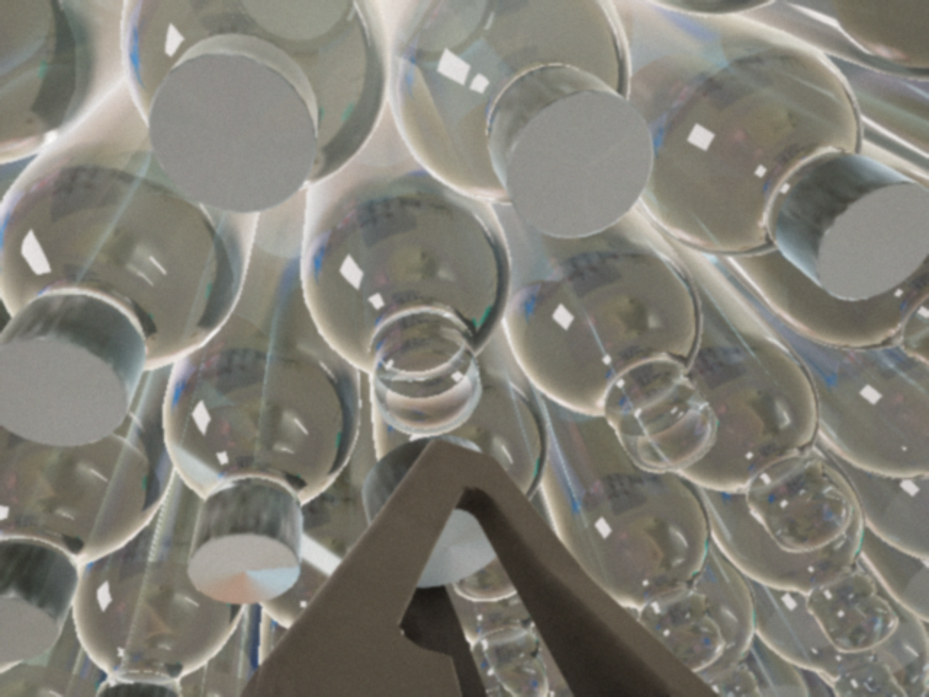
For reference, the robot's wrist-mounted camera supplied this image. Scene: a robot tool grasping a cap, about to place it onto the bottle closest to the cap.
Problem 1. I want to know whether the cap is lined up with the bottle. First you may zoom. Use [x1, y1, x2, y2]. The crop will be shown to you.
[250, 250, 590, 590]
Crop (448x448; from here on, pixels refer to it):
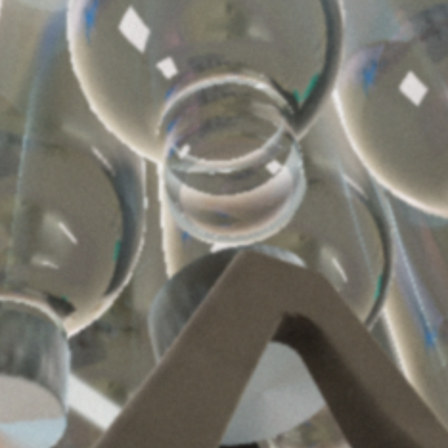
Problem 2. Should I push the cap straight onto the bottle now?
Not yet. Tilt the cap's tail end 8 degrees left and 5 degrees to the near side, pivoting on its leading end. Move the cap 4.0 mm right and 9.4 mm to the near side. Then push it straight on.
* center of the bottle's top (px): (237, 193)
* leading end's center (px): (232, 306)
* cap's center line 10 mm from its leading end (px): (248, 353)
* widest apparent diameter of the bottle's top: 141 px
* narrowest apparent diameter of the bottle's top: 109 px
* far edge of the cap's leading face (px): (240, 357)
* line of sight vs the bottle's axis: 39 degrees
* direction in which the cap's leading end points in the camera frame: [-0.30, -0.60, 0.74]
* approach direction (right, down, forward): [-0.16, -0.56, 0.81]
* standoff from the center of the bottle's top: 17.5 mm
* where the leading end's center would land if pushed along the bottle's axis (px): (221, 236)
